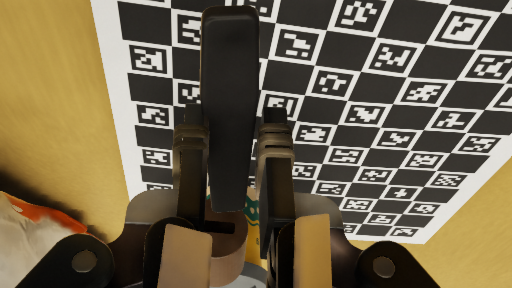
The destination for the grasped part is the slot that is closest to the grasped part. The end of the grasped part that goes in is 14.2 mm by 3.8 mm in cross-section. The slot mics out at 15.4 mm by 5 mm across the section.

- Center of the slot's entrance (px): (216, 226)
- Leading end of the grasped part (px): (228, 208)
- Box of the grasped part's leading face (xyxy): [213, 202, 243, 213]
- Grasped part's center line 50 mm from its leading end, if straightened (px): (231, 140)
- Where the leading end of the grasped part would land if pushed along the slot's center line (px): (228, 225)
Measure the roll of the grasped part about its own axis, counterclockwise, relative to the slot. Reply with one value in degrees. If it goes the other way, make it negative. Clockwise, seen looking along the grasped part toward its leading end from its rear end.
12
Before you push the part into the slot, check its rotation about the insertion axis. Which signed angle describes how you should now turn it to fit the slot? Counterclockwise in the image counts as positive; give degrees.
-12°
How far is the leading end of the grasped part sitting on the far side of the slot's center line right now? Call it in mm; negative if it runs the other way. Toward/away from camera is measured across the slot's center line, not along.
1
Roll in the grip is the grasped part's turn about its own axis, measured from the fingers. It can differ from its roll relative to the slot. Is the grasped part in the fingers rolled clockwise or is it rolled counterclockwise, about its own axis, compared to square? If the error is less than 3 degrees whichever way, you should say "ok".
Counterclockwise
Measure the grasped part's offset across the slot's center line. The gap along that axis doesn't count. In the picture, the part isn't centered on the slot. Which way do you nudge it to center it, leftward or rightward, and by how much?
Leftward, 5 mm
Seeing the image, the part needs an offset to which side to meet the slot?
The left
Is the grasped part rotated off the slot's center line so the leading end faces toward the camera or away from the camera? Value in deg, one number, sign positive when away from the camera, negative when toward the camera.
0
